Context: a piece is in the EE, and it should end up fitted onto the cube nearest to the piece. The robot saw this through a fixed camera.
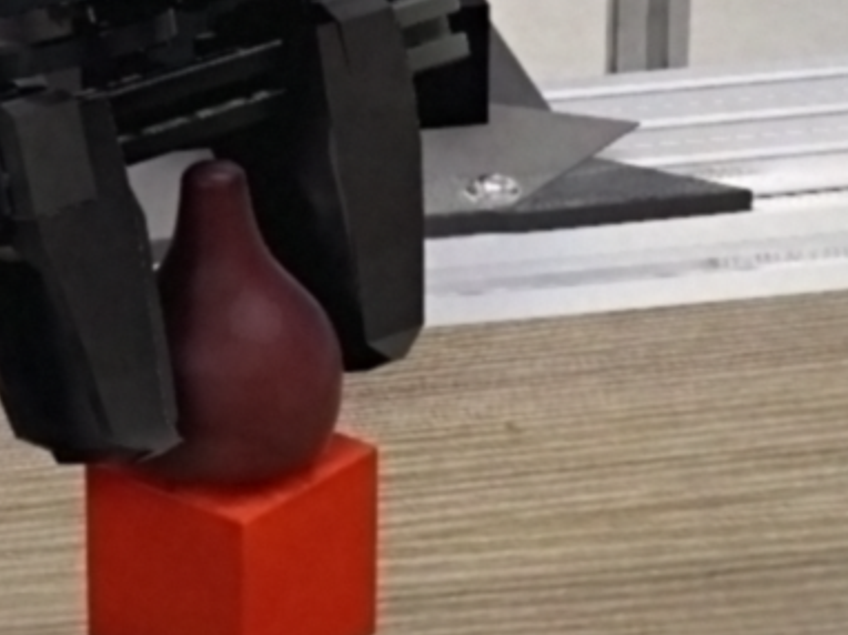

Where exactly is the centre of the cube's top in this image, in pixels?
(229, 452)

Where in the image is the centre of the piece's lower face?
(225, 443)

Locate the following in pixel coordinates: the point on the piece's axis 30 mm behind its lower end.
(215, 232)

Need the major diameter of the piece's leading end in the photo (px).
216 px

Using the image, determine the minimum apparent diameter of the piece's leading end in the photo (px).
83 px

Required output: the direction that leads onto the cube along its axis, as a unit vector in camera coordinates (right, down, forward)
[0.02, 0.90, 0.44]

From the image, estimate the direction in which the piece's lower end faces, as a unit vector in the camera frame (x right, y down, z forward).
[0.05, 0.92, 0.38]

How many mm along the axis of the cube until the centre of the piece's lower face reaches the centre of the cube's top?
1.6 mm

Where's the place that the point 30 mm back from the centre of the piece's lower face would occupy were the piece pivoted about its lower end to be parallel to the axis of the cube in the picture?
(223, 237)

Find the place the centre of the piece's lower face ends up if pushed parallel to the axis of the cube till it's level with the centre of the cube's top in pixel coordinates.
(225, 453)

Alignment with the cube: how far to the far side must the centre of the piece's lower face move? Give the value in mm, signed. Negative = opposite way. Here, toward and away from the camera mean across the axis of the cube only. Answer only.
0.3

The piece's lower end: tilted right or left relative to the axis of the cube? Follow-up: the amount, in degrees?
right, 2°

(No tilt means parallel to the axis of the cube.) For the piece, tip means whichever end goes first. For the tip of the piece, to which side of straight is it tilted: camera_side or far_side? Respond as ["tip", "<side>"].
["tip", "camera_side"]

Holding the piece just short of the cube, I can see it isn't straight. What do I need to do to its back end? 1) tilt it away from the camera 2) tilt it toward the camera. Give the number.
2
